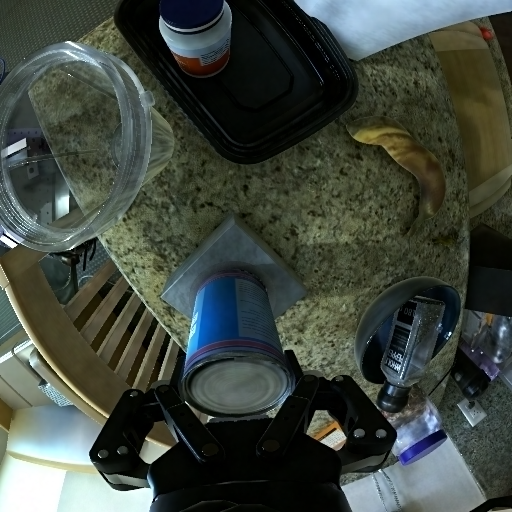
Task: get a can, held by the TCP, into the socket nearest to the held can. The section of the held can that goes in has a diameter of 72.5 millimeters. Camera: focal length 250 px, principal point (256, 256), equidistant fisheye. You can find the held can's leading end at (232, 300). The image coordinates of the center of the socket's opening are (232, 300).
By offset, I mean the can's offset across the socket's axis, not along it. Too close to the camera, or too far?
Too close.
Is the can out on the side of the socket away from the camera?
No
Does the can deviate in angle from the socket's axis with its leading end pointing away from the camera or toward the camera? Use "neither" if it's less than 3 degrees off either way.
neither
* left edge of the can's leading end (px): (197, 302)
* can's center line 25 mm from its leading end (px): (232, 315)
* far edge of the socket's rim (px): (234, 327)
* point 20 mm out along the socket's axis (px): (233, 312)
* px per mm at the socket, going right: 1.0
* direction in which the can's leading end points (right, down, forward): [-0.11, -0.40, 0.91]
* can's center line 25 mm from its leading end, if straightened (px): (233, 315)
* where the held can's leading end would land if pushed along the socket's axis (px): (231, 298)
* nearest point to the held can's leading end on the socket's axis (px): (233, 303)
